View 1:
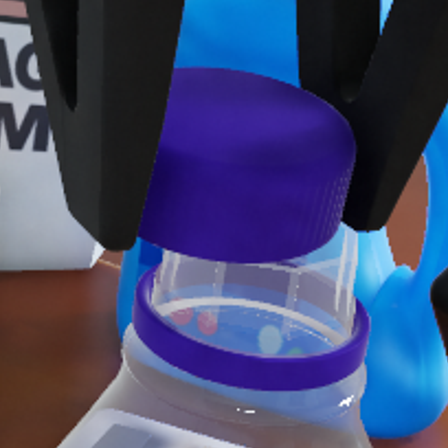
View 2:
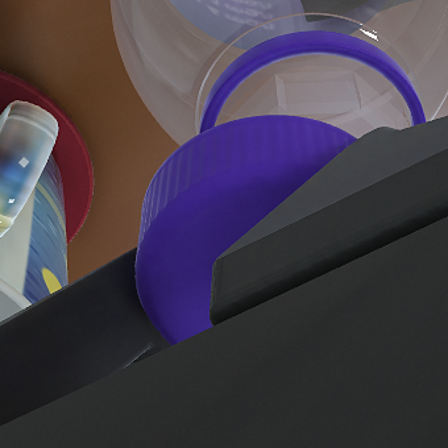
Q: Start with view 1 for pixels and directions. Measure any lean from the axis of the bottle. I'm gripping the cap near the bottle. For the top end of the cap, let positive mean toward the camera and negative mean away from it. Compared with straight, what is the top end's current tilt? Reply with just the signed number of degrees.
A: 7
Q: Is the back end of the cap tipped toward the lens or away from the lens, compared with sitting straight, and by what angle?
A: Toward the lens, 7°
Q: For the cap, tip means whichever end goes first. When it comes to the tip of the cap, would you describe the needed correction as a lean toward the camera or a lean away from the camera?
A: Toward
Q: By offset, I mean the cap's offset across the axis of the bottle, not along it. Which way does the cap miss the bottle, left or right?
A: left
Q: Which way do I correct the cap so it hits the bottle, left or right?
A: right
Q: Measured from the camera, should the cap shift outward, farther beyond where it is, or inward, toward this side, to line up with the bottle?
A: Outward
